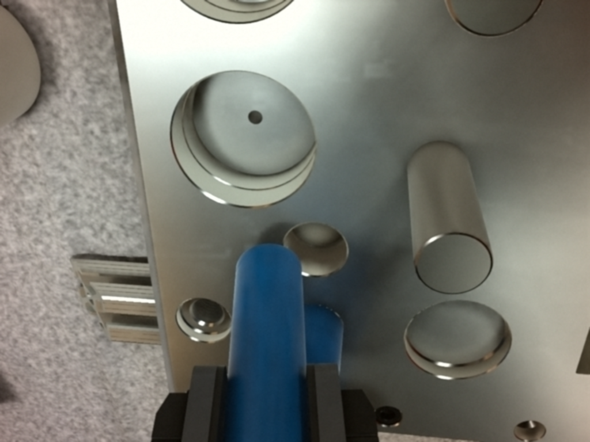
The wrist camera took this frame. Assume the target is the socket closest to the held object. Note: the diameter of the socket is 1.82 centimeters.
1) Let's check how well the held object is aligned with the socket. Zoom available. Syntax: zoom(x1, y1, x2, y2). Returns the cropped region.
zoom(90, 112, 420, 442)
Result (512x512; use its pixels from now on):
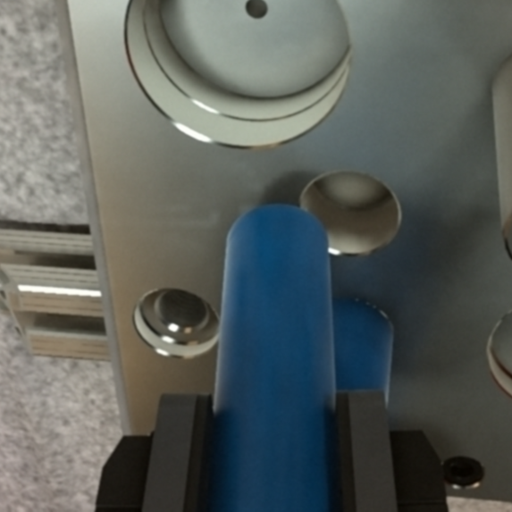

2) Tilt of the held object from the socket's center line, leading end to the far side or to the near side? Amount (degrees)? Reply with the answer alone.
5° to the near side

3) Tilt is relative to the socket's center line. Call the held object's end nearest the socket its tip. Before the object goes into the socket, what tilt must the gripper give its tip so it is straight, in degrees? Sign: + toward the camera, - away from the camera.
-5°

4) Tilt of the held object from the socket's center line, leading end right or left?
left

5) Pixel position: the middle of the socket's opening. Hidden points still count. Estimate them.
(348, 214)

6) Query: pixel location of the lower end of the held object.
(278, 240)

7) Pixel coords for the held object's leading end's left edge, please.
(227, 234)

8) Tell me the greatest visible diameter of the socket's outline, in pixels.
99

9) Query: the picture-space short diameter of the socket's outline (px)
80

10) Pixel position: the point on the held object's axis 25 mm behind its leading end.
(276, 347)

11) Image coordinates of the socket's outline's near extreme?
(359, 172)

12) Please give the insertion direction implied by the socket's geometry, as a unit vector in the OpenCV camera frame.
[0.13, -0.52, 0.85]

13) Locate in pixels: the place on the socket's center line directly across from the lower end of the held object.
(342, 246)

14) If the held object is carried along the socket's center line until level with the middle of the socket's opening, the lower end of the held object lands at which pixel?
(287, 208)
